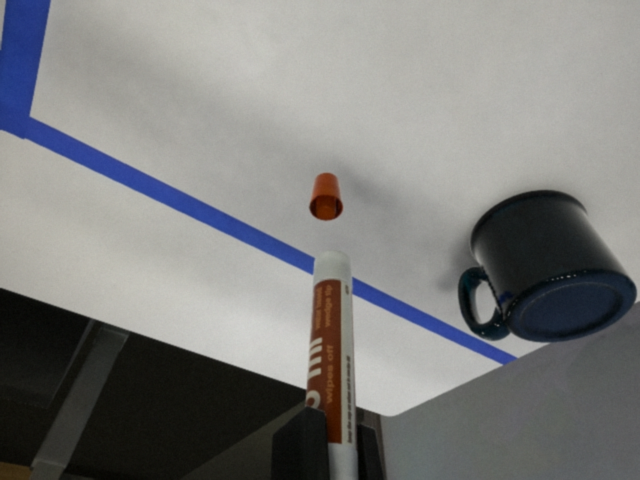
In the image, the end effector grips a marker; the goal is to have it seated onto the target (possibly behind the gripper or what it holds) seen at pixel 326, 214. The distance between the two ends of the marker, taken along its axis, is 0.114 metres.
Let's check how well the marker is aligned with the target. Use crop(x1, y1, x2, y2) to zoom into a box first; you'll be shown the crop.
crop(240, 170, 410, 340)
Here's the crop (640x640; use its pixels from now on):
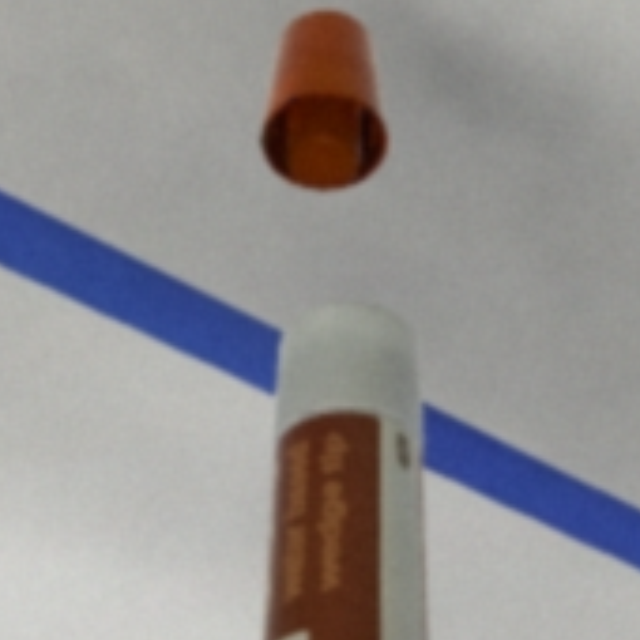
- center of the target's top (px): [323, 166]
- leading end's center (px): [349, 349]
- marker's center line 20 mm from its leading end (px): [347, 478]
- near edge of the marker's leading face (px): [350, 300]
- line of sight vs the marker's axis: 47 deg
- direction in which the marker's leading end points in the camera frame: [0.04, -0.69, 0.72]
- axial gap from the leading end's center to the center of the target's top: 33.0 mm
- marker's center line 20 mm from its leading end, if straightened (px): [349, 477]
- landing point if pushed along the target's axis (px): [349, 178]

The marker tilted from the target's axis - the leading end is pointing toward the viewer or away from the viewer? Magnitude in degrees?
0 deg

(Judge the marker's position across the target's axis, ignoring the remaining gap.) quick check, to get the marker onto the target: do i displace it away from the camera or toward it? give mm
toward the camera, 2.1 mm

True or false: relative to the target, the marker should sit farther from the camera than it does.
False
